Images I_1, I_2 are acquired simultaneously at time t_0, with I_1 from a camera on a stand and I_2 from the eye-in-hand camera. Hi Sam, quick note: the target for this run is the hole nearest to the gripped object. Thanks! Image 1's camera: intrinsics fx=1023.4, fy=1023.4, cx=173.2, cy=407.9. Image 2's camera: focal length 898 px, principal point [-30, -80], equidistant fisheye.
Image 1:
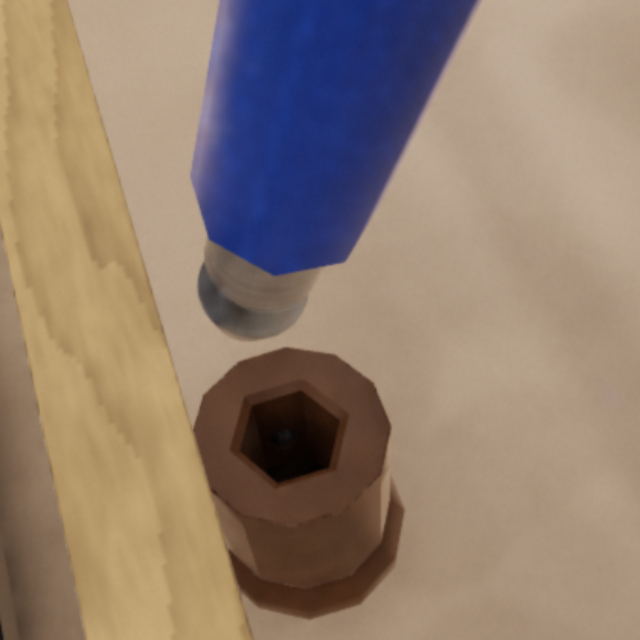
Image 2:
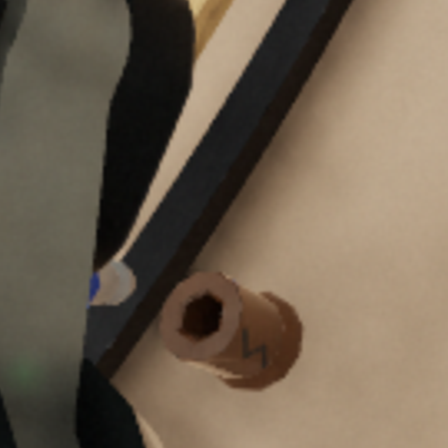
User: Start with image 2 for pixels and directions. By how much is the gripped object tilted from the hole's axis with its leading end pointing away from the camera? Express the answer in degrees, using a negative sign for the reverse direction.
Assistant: 7.6
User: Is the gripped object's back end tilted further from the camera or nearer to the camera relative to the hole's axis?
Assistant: Nearer
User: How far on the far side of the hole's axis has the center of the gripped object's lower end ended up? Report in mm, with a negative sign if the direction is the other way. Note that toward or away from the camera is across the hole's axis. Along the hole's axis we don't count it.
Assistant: 4.1
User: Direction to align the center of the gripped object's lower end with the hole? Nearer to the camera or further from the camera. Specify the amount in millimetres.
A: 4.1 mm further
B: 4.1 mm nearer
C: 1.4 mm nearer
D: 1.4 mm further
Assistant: B
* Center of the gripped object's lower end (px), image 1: [245, 309]
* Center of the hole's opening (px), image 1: [285, 432]
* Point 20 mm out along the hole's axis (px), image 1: [280, 361]
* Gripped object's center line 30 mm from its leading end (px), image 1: [296, 155]
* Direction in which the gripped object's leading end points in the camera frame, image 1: [-0.08, 0.35, 0.93]
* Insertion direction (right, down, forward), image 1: [0.13, 0.47, 0.87]
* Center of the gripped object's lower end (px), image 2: [122, 282]
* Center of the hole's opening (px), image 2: [198, 314]
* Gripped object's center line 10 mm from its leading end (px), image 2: [102, 282]
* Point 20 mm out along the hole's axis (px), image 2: [165, 299]
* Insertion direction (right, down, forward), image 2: [0.65, 0.54, 0.53]
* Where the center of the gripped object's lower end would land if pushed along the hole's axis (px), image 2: [186, 312]
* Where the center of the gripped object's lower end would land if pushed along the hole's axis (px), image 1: [261, 448]
